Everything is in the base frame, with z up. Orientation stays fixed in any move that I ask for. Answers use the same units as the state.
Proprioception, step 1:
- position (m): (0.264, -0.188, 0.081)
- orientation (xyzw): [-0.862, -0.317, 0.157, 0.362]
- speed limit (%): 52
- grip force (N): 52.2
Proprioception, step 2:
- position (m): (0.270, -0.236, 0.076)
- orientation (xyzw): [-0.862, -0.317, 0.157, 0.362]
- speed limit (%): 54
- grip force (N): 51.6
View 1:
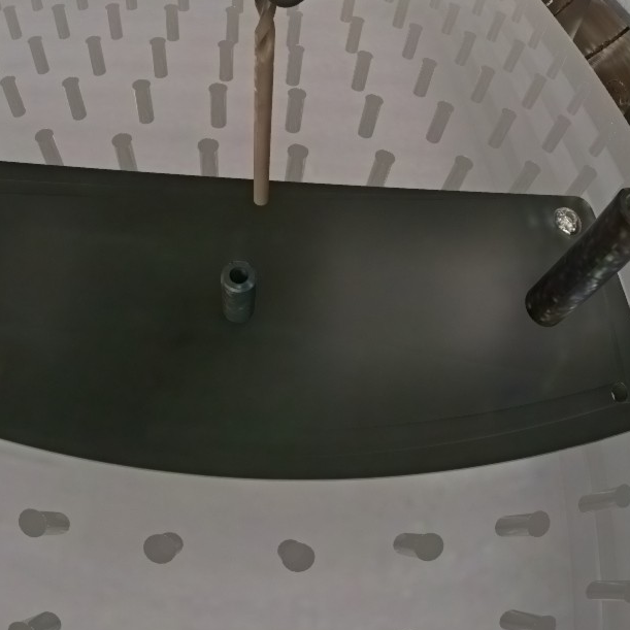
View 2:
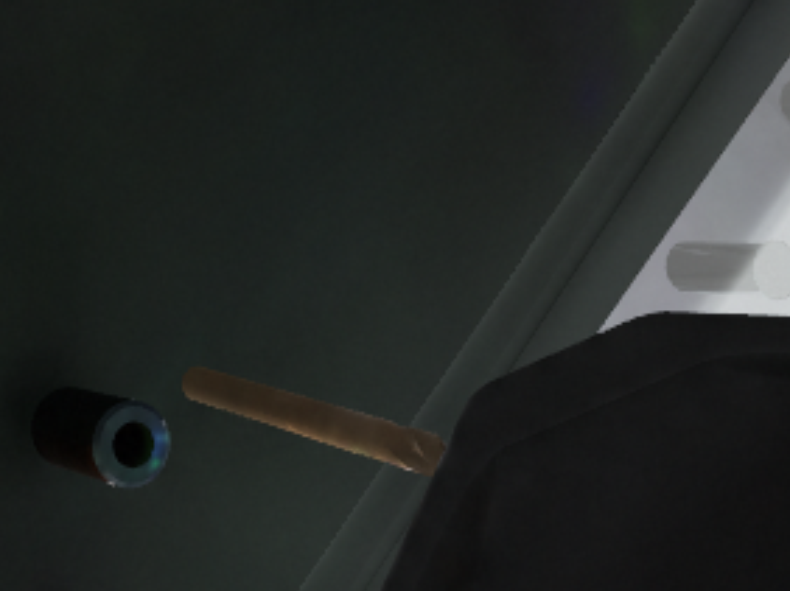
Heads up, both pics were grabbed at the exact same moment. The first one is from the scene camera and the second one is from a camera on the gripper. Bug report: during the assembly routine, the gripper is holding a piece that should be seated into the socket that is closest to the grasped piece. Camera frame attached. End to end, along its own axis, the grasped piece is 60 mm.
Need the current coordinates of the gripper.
(0.270, -0.236, 0.076)

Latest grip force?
51.6 N
